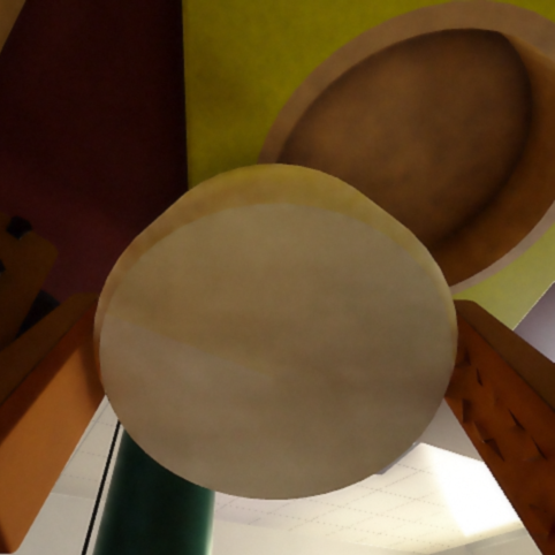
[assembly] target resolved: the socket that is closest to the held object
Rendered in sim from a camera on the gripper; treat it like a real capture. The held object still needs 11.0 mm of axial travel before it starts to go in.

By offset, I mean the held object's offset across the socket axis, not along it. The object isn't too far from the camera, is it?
Yes, it is.

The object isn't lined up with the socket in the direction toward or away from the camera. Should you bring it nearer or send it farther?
Nearer

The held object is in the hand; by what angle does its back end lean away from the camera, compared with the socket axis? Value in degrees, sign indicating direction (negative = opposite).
-20

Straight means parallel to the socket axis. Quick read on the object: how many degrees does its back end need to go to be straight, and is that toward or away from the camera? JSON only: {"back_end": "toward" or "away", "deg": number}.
{"back_end": "away", "deg": 20}

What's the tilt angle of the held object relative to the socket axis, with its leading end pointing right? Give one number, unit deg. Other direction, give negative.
-5
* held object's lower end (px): (272, 304)
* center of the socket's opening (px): (412, 199)
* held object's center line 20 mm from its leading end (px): (274, 364)
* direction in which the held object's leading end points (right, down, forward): [0.01, -0.40, 0.91]
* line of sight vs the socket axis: 37 deg
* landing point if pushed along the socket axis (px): (270, 267)
